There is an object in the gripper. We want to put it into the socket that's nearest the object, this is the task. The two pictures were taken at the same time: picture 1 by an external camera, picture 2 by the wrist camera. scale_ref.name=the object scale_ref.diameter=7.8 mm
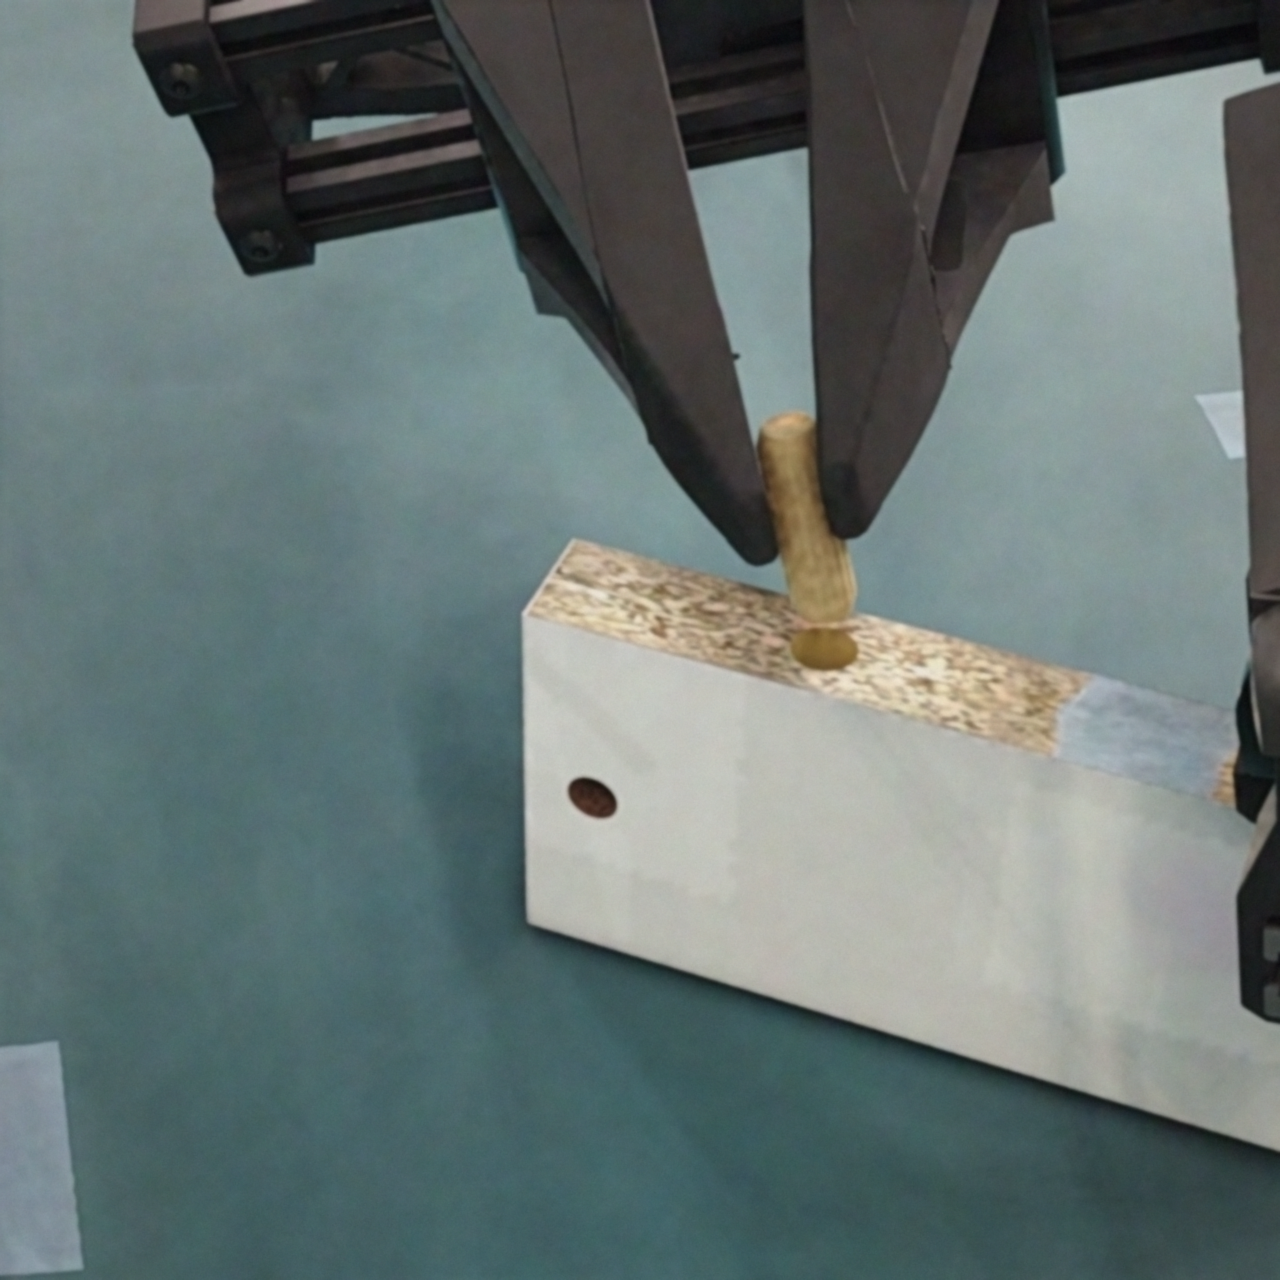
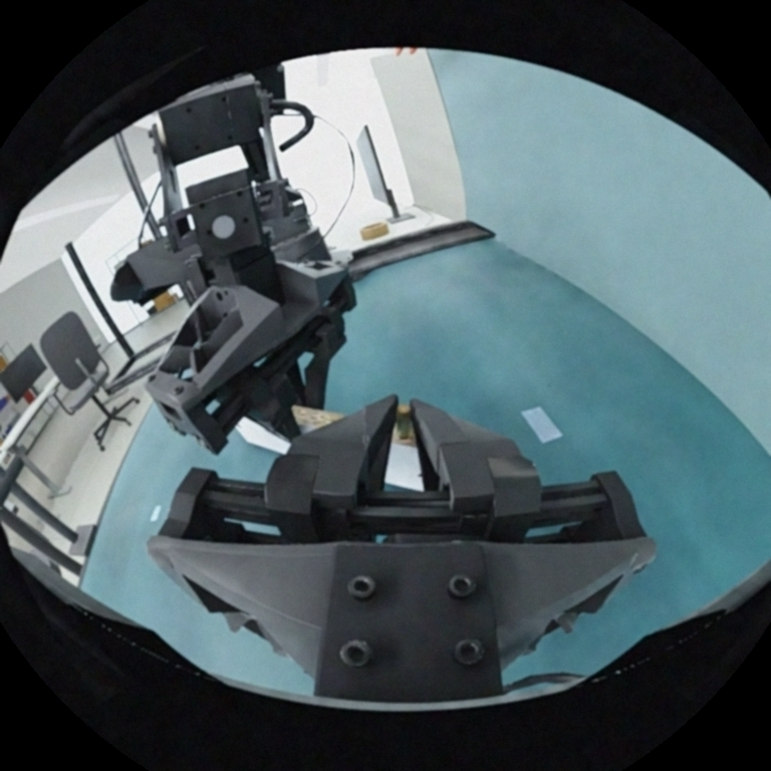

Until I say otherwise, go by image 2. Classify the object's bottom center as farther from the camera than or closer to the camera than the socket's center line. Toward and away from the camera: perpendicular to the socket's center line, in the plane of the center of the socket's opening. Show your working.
Image 2: bottom at (403, 432), socket at (404, 434)
Image 1: bottom at (827, 611), socket at (824, 649)
Let g be the gap along the axis, d the offset away from image 2's camera, and s the offset to the right in image 2
s ≈ -0.6 mm
In image 2 it looks 1.6 mm out along the axis: 0.67 g + 0.74 d = 1.6
In image 1 it looks 4.4 mm out along the axis: 0.75 g - 0.61 d - 0.24 s = 4.4
Solving: g = 4.3 mm, d = -1.7 mm
Answer: Closer
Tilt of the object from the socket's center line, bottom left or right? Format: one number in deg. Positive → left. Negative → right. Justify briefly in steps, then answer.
Bottom at (403, 432)
20 mm back along its center line: (403, 413)
If it were straight, that would be at (394, 408)
The difference has a component of 7.3 px right
At about 1.91 px/mm, that's 7.3 / 1.91 = 3.8 mm
Its tail end leans asin(3.8 / 20) = 11° that way, so its bottom points left
Answer: 11
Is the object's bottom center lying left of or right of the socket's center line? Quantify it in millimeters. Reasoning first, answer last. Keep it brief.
Bottom at (403, 432), socket at (404, 434)
Gap along the axis ≈ 4.2 mm
Pushed straight in, it lands at (404, 437)
Its miss has a component of 1.0 px left
Scale that way ≈ 1.72 px/mm
Offset = 1.0 / 1.72 = 0.6 mm
Answer: Left, 0.6 mm
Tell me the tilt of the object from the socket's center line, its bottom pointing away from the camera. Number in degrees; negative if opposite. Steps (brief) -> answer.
If it were straight, the object would be seen about 43° from end-on
It's seen about 30° from end-on
Its tail end leans 43 - 30 = 13° closer to the camera, so its bottom points farther from the camera
Answer: 13
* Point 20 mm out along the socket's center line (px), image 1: (837, 515)
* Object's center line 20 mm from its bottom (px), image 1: (794, 461)
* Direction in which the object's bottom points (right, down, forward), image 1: [0.22, 0.84, 0.50]
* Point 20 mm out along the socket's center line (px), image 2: (396, 411)
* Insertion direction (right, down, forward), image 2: [0.27, 0.74, 0.62]
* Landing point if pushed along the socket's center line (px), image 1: (824, 639)
